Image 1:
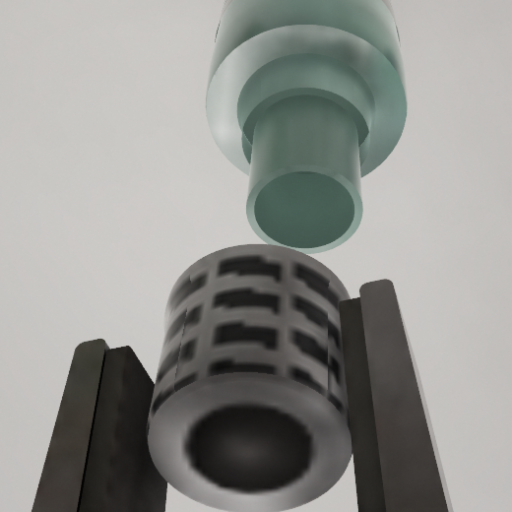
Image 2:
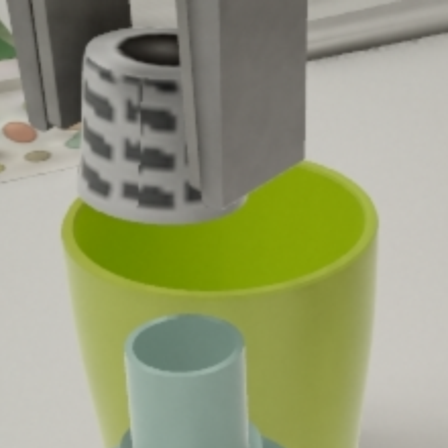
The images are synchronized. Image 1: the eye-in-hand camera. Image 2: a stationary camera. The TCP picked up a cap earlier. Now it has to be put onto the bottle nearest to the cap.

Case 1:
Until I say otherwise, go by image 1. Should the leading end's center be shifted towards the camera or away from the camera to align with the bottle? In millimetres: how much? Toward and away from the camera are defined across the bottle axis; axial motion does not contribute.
Away, 1 mm
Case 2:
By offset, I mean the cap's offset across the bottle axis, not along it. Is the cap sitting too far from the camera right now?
No
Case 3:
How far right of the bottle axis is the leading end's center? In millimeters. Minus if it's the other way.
-6
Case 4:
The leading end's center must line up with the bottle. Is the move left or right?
Right
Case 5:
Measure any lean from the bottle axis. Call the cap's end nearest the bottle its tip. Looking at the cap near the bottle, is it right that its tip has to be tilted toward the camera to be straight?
Yes
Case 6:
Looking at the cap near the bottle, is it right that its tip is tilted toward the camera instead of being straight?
No
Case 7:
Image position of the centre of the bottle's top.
[304, 211]
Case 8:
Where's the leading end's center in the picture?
[260, 320]
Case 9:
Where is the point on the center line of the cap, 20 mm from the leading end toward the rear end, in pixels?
[251, 429]
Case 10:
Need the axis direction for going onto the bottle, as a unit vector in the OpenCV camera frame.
[0.02, -0.58, 0.82]
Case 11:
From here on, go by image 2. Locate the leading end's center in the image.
[162, 189]
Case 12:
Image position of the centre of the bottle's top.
[184, 344]
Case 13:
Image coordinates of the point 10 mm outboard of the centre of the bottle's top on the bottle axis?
[180, 291]
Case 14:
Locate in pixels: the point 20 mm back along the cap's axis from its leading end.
[166, 69]
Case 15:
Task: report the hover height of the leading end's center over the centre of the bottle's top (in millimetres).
26 mm
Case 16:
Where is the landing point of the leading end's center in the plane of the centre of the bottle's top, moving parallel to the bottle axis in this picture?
[171, 326]
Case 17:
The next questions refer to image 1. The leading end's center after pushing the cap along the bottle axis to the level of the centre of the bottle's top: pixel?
[268, 205]
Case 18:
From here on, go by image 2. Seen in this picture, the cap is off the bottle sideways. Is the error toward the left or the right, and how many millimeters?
Toward the left, 2 mm
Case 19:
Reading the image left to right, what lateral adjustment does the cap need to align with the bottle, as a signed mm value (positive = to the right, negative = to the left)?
+2 mm
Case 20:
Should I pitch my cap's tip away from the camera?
Yes.
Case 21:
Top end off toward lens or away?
away
